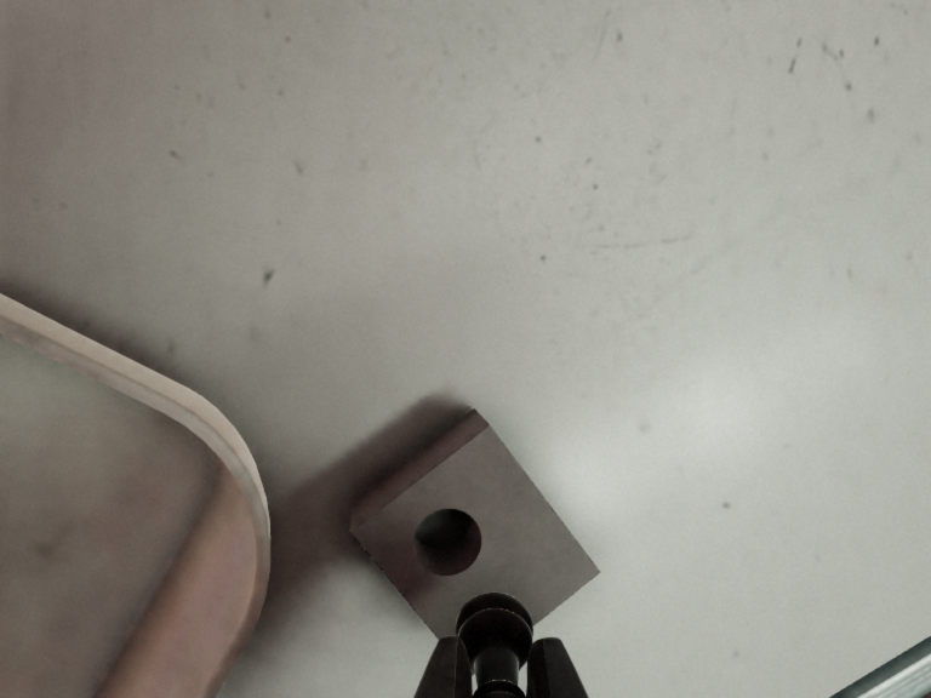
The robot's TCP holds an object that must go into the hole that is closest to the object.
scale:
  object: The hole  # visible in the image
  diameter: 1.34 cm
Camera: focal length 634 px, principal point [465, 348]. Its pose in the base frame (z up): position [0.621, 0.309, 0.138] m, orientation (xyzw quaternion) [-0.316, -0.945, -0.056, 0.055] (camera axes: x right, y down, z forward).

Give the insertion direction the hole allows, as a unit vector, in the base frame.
[0.00, 0.00, -1.00]
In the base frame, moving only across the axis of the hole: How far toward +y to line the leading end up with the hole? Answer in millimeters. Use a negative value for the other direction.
-8.7
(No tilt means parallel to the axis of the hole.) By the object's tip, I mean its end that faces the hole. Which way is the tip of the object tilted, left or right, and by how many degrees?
Right, 10.9 degrees
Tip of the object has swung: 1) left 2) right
2
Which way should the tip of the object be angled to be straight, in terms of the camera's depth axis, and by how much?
Away from the camera, 7.8°
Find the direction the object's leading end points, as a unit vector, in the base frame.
[-0.22, -0.06, -0.97]
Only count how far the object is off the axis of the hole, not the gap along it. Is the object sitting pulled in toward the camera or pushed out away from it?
Pushed out away from the camera, 8.1 mm.
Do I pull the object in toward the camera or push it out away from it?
Pull it in toward the camera, 8.1 mm.
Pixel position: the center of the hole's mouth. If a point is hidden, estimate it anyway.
[447, 542]
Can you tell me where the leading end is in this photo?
[493, 623]
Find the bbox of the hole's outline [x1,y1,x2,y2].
[413, 508, 481, 575]
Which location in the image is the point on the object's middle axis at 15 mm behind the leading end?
[498, 694]
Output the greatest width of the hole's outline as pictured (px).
70 px
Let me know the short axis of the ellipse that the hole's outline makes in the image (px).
66 px
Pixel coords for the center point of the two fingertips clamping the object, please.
[498, 675]
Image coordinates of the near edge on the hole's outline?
[437, 510]
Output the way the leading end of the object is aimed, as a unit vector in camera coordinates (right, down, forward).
[0.00, -0.26, 0.97]
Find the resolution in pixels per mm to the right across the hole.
5.2
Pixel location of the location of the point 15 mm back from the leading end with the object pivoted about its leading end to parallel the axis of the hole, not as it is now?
[513, 676]
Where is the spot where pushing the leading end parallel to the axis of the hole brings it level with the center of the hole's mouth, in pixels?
[475, 574]
